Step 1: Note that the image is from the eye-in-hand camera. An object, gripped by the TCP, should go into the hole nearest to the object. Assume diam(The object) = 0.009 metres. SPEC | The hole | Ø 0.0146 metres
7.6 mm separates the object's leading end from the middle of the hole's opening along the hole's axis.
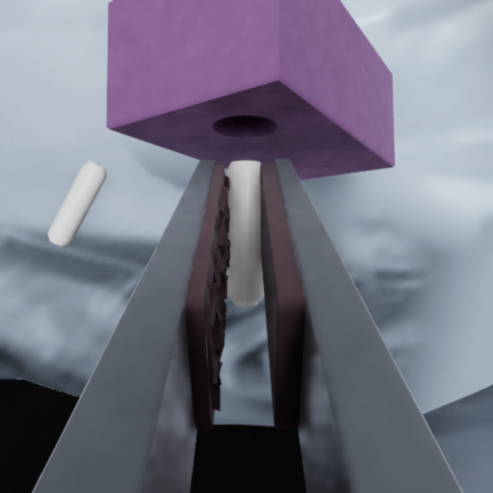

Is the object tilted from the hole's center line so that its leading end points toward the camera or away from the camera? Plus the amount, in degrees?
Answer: Toward, 7 degrees
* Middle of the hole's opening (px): (244, 127)
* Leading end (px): (245, 160)
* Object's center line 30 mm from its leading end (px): (245, 292)
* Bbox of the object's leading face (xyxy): [228, 157, 262, 162]
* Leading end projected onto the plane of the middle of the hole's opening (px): (245, 127)
